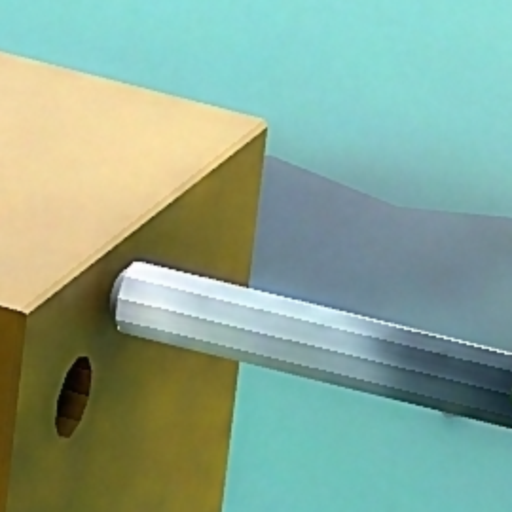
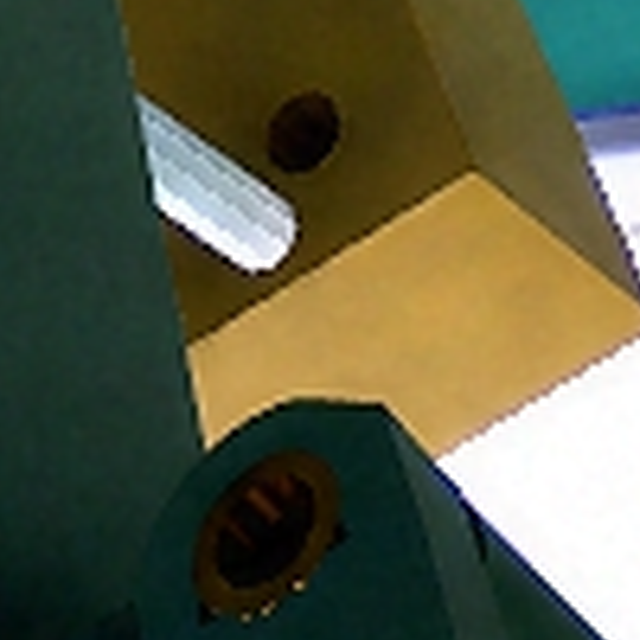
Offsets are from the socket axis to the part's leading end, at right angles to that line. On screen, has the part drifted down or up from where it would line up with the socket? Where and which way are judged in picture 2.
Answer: Down
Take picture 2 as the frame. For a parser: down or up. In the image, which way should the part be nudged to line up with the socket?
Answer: up
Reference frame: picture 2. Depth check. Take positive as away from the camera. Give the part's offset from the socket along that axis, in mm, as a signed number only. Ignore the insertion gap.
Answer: -3.9
